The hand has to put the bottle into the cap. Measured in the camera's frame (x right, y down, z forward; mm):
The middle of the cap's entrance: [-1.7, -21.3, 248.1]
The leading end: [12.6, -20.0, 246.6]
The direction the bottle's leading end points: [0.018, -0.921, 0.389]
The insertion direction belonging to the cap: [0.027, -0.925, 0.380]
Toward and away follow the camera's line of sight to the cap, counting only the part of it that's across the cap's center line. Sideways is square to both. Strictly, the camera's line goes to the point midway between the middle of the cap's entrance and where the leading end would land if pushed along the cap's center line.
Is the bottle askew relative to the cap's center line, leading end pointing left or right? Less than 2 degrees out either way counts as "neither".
neither

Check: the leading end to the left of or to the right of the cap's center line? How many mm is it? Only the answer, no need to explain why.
Right, 14.3 mm

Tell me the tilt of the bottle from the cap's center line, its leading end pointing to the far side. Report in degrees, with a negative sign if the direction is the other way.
1

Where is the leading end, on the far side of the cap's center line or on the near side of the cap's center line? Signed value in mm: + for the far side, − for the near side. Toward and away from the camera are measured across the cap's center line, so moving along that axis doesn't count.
-0.7
